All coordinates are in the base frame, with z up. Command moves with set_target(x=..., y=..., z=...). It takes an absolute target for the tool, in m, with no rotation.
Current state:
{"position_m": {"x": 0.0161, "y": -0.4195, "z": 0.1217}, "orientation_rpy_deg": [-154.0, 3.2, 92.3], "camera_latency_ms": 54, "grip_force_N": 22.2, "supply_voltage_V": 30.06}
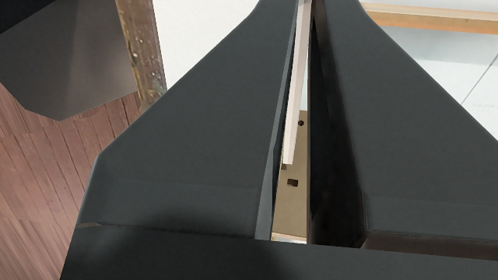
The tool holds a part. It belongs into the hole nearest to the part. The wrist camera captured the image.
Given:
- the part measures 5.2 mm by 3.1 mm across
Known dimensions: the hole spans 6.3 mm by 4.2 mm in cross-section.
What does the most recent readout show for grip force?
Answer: 22.2 N

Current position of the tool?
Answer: {"x": 0.0161, "y": -0.4195, "z": 0.1217}
